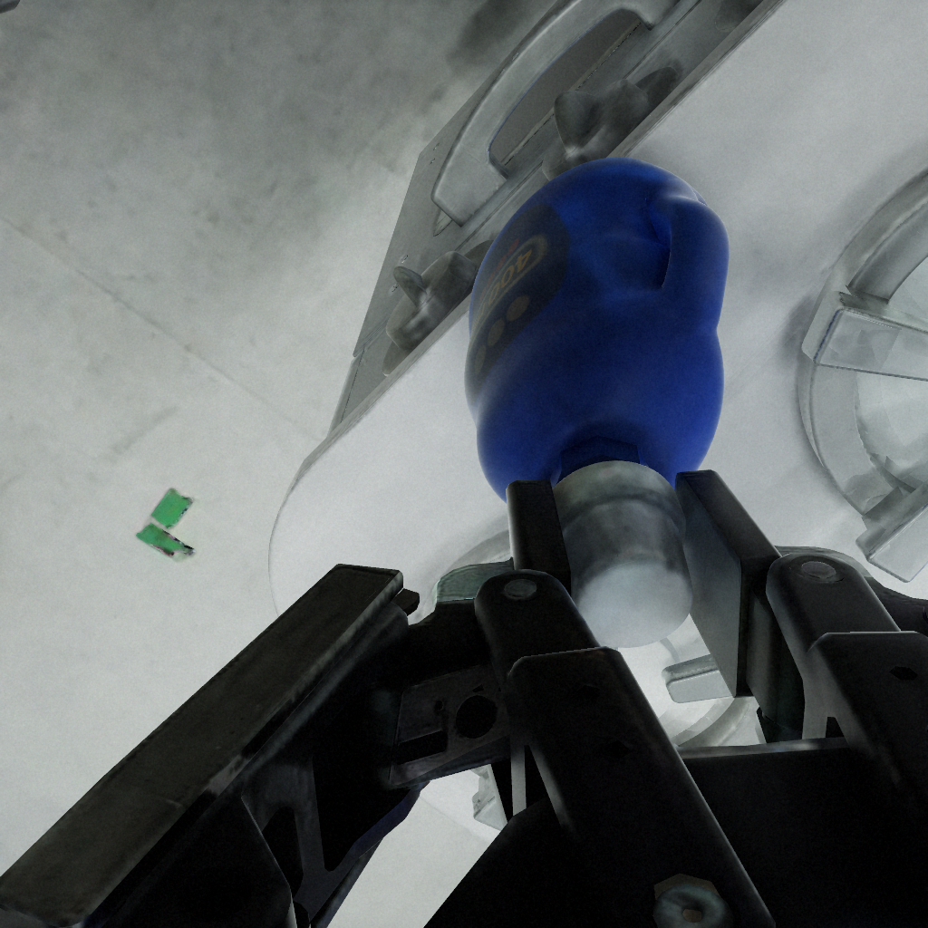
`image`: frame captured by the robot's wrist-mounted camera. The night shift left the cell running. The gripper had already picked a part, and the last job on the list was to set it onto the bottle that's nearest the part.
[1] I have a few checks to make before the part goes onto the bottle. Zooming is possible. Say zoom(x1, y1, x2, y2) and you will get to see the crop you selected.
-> zoom(450, 340, 720, 610)
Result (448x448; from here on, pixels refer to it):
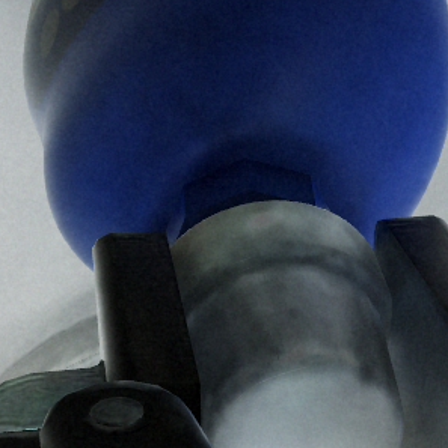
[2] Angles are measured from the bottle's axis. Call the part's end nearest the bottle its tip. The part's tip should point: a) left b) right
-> b
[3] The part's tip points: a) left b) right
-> a
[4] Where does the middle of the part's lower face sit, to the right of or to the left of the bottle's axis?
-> right
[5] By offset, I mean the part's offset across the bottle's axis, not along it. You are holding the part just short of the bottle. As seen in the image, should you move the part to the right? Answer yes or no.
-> No
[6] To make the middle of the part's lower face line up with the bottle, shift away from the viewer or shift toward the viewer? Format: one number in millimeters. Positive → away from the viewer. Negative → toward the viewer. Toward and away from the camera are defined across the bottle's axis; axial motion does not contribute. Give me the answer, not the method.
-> 1.7
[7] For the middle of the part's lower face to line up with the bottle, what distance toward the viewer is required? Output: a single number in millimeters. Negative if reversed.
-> -1.7
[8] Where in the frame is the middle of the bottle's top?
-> [253, 266]
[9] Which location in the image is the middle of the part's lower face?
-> [263, 295]
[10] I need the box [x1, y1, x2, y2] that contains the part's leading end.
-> [147, 197, 380, 386]
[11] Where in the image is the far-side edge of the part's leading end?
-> [273, 385]
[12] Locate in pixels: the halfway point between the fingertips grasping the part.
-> [268, 311]
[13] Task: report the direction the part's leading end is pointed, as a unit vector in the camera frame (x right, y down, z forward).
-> [-0.05, -0.53, 0.85]
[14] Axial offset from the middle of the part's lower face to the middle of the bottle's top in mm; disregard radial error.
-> 8.0 mm
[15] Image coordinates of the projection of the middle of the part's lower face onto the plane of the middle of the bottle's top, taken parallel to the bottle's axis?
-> [258, 252]
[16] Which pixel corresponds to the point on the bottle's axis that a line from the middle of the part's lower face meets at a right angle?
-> [258, 309]
